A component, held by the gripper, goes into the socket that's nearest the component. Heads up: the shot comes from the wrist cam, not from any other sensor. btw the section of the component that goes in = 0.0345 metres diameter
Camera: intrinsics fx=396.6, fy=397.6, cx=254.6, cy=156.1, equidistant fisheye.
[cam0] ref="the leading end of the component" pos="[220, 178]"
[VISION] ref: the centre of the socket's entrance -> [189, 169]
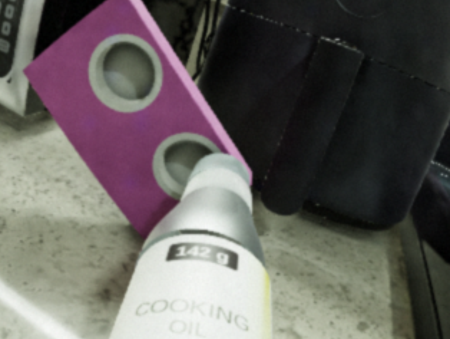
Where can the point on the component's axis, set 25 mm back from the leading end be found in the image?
[216, 201]

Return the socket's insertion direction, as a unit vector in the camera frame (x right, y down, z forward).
[0.01, -0.36, 0.93]

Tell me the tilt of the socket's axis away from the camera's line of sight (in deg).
25

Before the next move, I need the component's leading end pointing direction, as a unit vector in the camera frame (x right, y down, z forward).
[0.01, -0.42, 0.91]

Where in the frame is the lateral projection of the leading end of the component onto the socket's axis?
[187, 174]

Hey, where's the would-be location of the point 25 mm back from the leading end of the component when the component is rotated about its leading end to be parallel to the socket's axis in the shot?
[216, 198]

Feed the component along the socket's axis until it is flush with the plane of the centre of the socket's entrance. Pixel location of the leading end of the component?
[221, 173]

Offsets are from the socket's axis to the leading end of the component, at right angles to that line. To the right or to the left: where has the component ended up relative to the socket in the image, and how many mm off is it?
To the right, 19 mm

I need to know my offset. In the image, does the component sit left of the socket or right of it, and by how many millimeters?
Right of it, 19 mm

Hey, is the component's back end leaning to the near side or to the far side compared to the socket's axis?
far side

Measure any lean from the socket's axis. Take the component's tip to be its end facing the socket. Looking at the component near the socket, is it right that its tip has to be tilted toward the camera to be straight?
No
